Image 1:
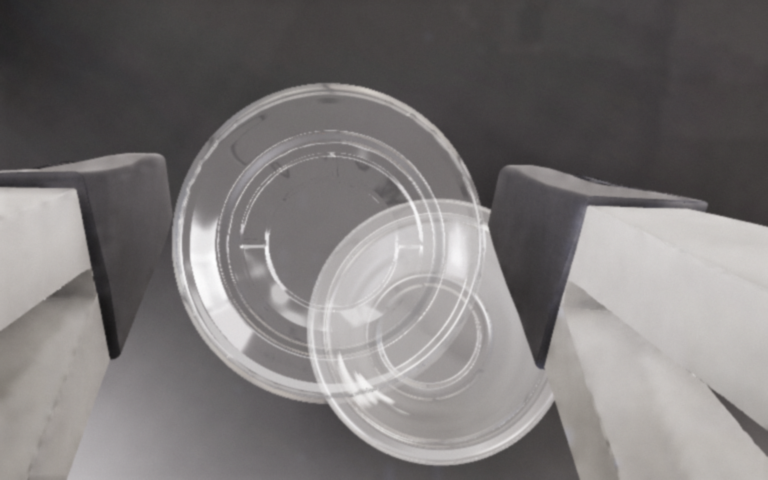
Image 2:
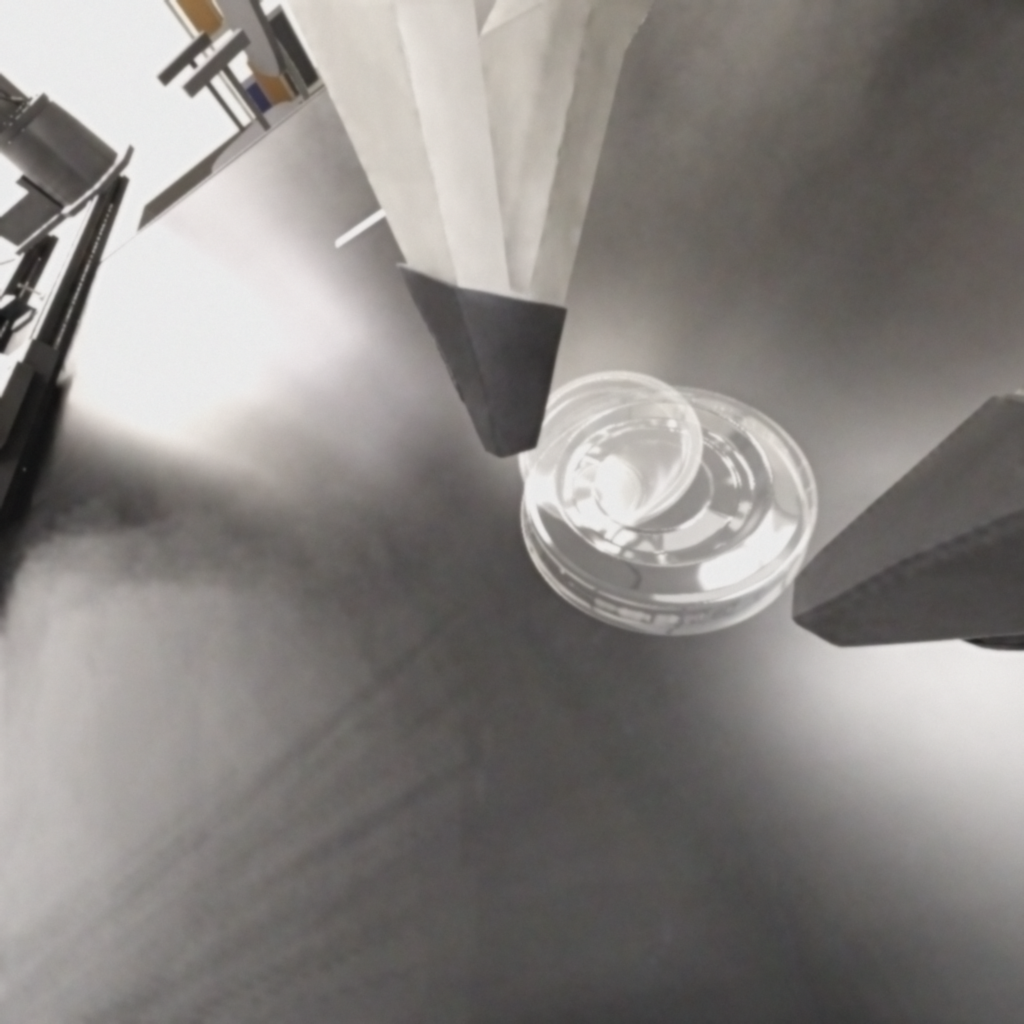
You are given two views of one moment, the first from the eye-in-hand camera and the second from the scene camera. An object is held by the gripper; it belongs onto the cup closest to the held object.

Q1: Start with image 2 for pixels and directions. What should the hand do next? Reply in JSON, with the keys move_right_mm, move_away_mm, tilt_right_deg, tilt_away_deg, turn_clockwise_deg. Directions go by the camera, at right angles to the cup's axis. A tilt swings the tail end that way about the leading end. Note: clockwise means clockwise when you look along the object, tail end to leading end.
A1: {"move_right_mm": -9.7, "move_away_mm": 18.5, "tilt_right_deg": 0, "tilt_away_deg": -11, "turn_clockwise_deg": 0}

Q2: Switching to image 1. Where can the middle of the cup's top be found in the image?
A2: (439, 327)

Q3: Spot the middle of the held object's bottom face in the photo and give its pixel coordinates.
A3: (331, 243)

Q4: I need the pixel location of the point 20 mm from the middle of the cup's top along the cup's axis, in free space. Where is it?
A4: (449, 321)

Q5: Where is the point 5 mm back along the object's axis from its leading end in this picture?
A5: (331, 243)

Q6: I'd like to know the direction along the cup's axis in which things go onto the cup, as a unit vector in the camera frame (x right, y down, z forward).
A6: [0.01, 0.16, 0.99]

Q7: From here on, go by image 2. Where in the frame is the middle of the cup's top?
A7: (602, 442)

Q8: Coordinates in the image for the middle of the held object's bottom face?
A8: (646, 497)

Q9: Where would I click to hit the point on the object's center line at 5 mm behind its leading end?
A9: (649, 482)

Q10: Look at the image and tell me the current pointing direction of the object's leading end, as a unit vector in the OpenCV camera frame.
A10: [0.26, 0.48, 0.84]

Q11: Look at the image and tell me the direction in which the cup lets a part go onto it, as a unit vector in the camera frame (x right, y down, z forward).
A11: [0.29, 0.30, 0.91]

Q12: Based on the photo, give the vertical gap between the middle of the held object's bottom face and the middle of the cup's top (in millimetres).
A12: 12.2

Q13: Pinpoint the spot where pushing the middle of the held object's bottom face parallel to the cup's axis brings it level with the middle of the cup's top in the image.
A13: (640, 516)

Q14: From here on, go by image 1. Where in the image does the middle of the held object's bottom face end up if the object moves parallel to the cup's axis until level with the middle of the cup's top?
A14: (337, 254)

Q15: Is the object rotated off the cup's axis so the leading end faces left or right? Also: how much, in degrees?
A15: 5° left

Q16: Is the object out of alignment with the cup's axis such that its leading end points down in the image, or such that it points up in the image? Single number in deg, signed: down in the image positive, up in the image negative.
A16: -9
